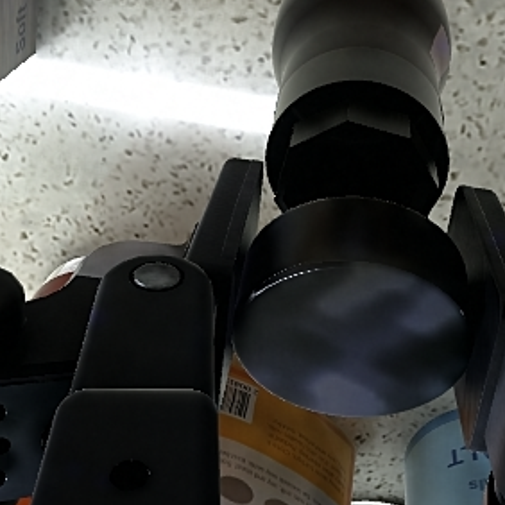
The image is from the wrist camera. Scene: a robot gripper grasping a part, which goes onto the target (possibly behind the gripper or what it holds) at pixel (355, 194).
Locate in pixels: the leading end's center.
(353, 277)

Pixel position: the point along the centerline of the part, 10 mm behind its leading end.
(351, 333)

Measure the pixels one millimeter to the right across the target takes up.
6.1

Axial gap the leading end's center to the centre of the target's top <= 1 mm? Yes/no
No

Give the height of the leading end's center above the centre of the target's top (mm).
15.9 mm

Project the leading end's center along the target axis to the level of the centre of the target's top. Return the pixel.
(356, 217)

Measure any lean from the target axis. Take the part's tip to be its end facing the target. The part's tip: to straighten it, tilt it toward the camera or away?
Away, by 9°.

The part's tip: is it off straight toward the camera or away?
Toward, by 9°.

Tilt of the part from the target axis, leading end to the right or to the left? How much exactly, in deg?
0°

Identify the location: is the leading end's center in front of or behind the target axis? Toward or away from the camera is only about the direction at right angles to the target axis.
Behind

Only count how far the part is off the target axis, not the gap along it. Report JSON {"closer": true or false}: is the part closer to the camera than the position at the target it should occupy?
{"closer": false}
